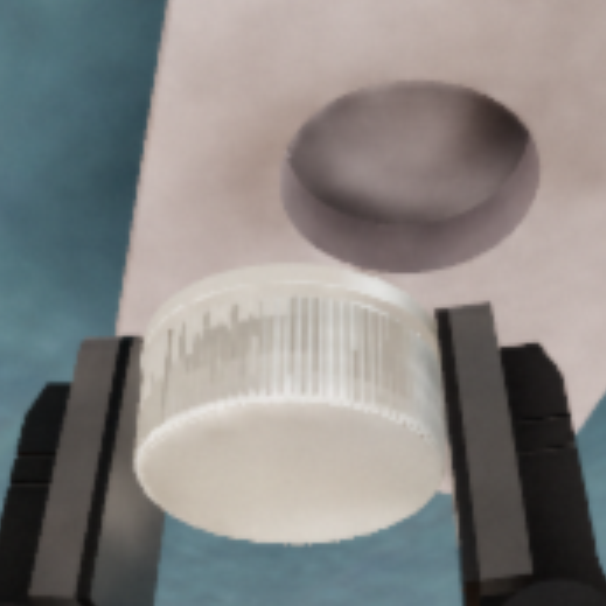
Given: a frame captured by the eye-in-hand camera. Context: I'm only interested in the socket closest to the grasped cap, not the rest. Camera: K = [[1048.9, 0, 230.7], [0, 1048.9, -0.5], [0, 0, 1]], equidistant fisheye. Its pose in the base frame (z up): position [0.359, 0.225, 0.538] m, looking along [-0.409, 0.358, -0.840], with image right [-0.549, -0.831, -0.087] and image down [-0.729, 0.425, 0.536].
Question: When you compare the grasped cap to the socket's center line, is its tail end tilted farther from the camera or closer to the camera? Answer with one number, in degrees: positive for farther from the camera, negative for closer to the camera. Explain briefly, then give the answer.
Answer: If it were straight, the grasped cap would be seen about 52° from end-on
It's seen about 55° from end-on
Its tail end leans 55 - 52 = 3° farther from the camera, so its leading end points closer to the camera
So: +3

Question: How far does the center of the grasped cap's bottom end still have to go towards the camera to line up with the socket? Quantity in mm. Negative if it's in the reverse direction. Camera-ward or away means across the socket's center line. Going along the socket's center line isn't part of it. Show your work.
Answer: Leading end at [292, 357], socket at [410, 184]
Gap along the axis ≈ 30.4 mm
Pushed straight in, it lands at [301, 191]
Its miss has a component of 4.9 px farther from the camera
Scale that way ≈ 5.1 px/mm
Offset = 4.9 / 5.1 = 1.0 mm
So: +1.0

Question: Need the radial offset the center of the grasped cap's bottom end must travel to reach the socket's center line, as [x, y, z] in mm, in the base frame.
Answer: [-6.7, -14.1, 0.0]

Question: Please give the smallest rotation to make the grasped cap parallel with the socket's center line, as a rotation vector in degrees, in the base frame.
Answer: [0, 3, 0]

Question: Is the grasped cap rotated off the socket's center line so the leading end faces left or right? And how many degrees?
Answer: Left, 2°

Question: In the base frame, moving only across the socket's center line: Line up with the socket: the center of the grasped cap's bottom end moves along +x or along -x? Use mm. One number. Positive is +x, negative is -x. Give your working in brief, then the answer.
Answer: Move right ≈ 15.6 mm, along [-0.48, -0.88, 0.00]
Move farther from the camera ≈ -1.0 mm, along [-0.88, 0.48, 0.00]
x: 15.6 × -0.48 + -1.0 × -0.88 = -6.6 mm
So: -6.6

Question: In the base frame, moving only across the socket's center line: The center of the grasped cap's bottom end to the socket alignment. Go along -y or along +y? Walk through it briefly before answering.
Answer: Move right ≈ 15.6 mm, along [-0.48, -0.88, 0.00]
Move farther from the camera ≈ -1.0 mm, along [-0.88, 0.48, 0.00]
y: 15.6 × -0.88 + -1.0 × 0.48 = -14.2 mm
So: -y
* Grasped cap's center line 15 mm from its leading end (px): [289, 461]
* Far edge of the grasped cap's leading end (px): [297, 433]
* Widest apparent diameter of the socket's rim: 261 px
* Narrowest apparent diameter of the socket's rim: 192 px
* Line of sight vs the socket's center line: 43°
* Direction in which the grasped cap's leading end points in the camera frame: [0.06, -0.58, 0.81]
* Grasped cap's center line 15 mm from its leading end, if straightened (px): [286, 458]
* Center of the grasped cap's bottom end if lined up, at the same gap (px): [419, 351]
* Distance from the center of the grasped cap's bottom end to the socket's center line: 15.6 mm
